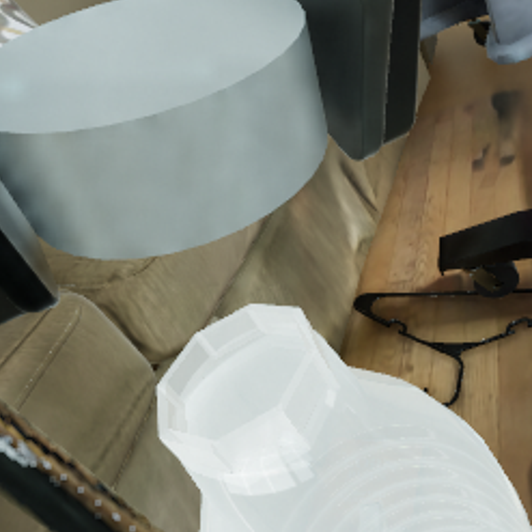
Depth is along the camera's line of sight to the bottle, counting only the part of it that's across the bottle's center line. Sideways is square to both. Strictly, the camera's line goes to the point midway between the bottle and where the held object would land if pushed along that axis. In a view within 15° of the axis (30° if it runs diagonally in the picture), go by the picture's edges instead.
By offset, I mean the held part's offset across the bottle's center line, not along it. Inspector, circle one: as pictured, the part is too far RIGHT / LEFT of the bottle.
Right
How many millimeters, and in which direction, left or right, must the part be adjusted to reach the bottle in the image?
8.9 mm, left
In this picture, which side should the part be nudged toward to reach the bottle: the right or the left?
It should be nudged toward the left.
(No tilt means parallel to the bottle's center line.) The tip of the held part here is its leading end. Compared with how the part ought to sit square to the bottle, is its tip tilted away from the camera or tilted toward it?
Away from the camera
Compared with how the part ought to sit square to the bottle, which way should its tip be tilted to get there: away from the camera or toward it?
Toward it
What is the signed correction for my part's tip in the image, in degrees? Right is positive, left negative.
8°
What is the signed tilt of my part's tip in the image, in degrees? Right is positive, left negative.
-8°
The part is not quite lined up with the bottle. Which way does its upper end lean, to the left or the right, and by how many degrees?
To the right, 8°
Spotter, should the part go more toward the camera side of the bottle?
No
